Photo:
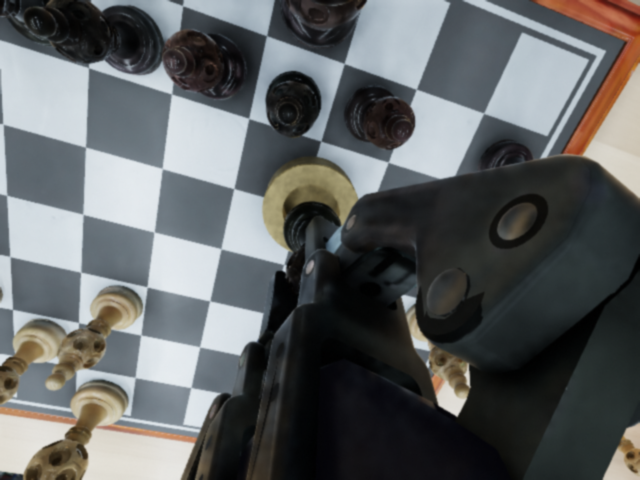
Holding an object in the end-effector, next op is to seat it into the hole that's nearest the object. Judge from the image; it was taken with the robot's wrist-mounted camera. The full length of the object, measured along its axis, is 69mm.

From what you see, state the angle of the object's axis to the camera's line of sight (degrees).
23°
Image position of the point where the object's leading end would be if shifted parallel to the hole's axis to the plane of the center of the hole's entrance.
[312, 217]
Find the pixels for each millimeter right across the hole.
1.9
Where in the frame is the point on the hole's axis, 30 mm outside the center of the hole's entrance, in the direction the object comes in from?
[312, 235]
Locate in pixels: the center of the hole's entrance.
[311, 212]
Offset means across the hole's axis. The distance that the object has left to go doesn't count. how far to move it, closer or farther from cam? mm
closer, 3 mm
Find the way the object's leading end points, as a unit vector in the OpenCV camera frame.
[-0.03, -0.42, 0.91]
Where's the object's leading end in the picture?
[312, 227]
